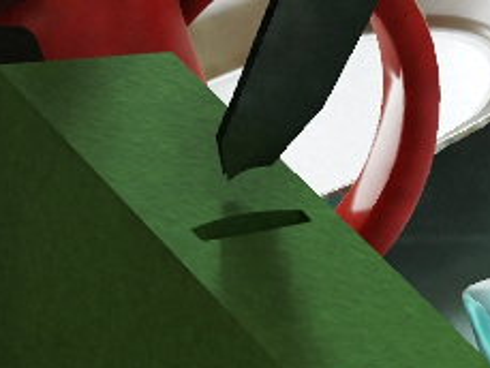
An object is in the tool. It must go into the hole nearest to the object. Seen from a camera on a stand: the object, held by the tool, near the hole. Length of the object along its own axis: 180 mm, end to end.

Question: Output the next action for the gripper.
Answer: Tilt the object's rear end 4° to the left and 19° further from the camera, pivoting on its leading end. Shift the object 3 mm to the right and 7 mm nearer to the camera. Then push it straight in.
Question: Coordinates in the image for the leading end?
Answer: [245, 168]
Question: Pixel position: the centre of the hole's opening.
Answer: [251, 222]
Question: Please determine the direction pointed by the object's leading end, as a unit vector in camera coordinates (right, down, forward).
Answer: [-0.41, 0.43, 0.81]
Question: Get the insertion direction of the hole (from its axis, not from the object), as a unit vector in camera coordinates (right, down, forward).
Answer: [-0.38, 0.69, 0.61]
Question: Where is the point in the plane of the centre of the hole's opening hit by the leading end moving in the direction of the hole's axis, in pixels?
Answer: [241, 181]
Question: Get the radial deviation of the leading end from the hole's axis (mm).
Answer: 8
